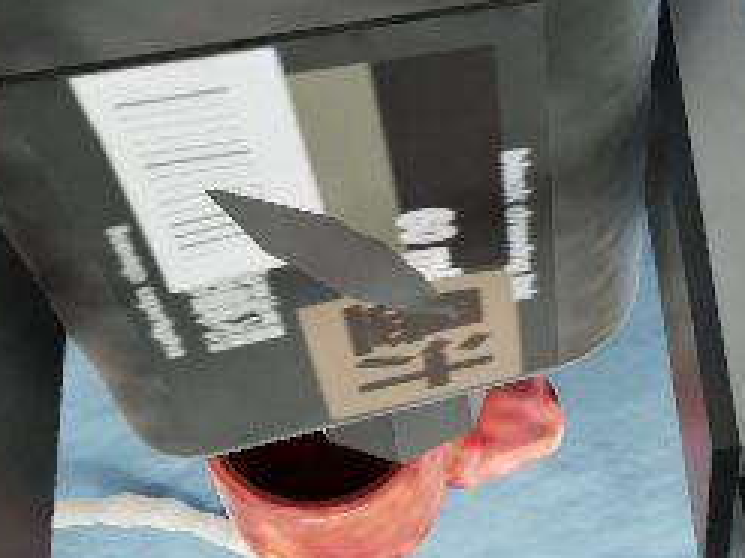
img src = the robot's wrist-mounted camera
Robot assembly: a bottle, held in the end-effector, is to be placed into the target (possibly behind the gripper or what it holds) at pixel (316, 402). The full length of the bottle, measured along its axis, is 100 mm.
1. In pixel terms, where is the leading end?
(397,369)
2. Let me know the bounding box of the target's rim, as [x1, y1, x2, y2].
[214, 310, 420, 502]
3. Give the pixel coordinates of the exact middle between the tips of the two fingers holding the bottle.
(333,124)
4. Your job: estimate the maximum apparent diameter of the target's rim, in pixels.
210 px
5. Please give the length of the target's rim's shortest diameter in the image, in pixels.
191 px
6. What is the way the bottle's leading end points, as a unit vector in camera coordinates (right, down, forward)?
[0.10, 0.46, 0.88]
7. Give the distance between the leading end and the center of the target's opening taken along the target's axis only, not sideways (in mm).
5.0 mm
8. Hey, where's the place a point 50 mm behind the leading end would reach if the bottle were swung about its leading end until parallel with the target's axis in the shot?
(349,100)
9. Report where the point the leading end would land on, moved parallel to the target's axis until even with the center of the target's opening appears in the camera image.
(400,389)
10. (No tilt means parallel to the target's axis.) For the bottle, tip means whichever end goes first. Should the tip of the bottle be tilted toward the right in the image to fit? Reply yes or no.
no
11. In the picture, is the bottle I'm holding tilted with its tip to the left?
No
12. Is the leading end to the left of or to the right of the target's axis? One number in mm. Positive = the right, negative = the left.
8.8
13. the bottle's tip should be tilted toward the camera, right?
yes
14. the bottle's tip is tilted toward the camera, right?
no
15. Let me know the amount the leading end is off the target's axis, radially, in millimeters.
8.8 mm
